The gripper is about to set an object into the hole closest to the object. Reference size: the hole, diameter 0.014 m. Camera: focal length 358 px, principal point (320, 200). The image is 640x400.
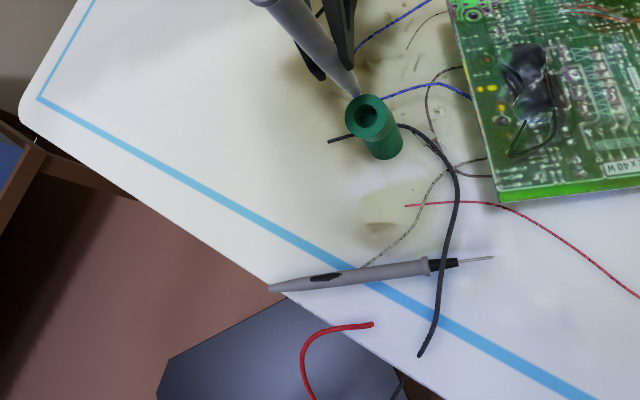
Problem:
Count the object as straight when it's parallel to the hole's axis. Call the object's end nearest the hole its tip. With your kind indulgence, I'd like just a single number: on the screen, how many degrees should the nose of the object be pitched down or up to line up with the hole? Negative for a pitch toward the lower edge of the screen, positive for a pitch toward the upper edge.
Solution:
+3°
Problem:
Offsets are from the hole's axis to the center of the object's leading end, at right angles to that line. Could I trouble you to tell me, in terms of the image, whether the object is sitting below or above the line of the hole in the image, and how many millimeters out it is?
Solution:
Above, 13 mm
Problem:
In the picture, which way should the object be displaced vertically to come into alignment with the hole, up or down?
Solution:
Down
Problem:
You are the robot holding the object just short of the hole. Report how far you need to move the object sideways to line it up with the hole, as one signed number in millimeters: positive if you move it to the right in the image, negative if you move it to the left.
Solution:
+4 mm
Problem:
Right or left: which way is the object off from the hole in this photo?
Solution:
It's off to the left.
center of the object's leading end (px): (356, 91)
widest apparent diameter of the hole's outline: 24 px
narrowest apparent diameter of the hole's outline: 22 px
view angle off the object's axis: 19°
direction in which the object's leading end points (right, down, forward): [0.31, -0.03, 0.95]
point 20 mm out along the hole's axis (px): (357, 110)
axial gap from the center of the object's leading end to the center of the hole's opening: 6 mm
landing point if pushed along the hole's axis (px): (358, 93)
